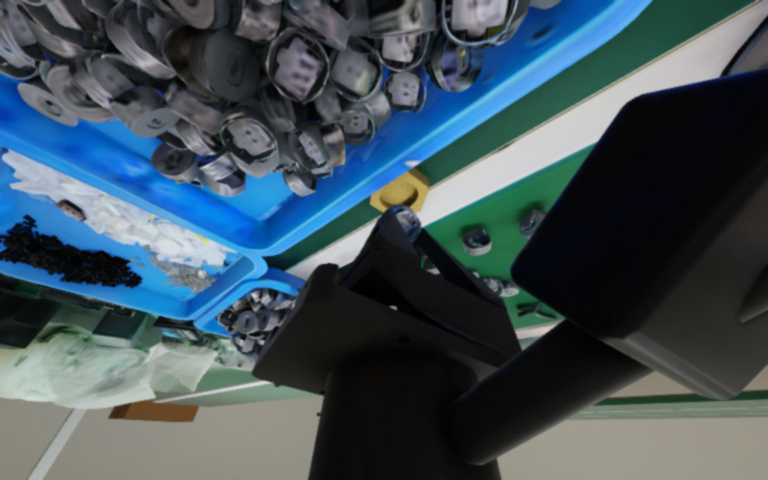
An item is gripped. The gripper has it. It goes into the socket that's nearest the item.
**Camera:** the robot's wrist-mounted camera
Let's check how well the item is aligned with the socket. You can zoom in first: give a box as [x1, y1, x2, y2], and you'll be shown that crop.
[310, 140, 450, 280]
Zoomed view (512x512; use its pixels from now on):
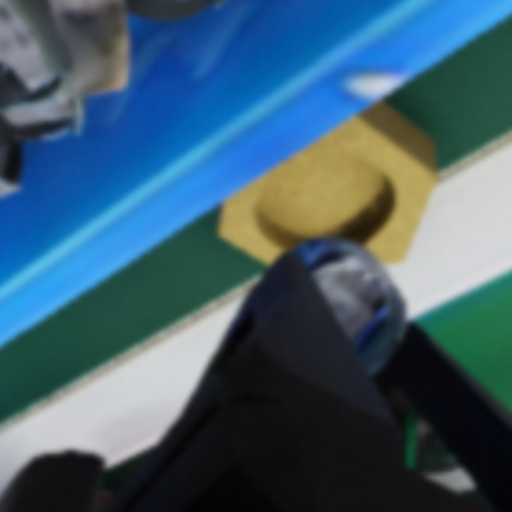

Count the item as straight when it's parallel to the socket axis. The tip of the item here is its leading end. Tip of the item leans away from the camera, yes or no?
Yes

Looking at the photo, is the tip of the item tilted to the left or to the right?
To the left.

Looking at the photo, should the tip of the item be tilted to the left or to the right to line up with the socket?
To the right.

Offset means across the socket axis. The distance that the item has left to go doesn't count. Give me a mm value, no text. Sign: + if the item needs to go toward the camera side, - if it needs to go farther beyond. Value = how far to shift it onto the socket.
-9.4

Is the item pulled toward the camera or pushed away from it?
pulled
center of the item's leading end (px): [322, 303]
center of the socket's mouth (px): [324, 208]
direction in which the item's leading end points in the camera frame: [-0.14, -0.49, 0.86]
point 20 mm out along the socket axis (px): [325, 270]
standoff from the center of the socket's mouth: 38.3 mm
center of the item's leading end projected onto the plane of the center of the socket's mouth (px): [320, 176]
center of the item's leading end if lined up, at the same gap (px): [326, 334]
